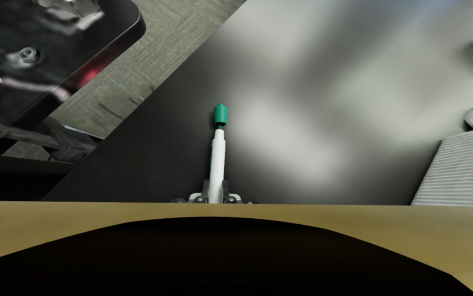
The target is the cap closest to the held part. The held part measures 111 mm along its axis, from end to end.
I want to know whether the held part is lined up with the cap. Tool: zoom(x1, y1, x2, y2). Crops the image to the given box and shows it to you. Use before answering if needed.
zoom(180, 90, 280, 190)
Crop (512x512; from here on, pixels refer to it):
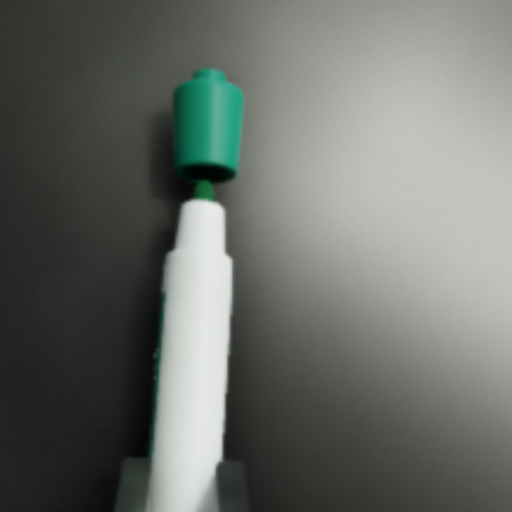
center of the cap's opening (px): [205, 173]
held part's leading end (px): [204, 181]
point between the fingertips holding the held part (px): [181, 495]
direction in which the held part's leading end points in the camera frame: [0.04, -0.97, 0.23]
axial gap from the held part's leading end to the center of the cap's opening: 2.3 mm
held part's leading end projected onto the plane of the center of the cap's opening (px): [205, 173]
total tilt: 1°
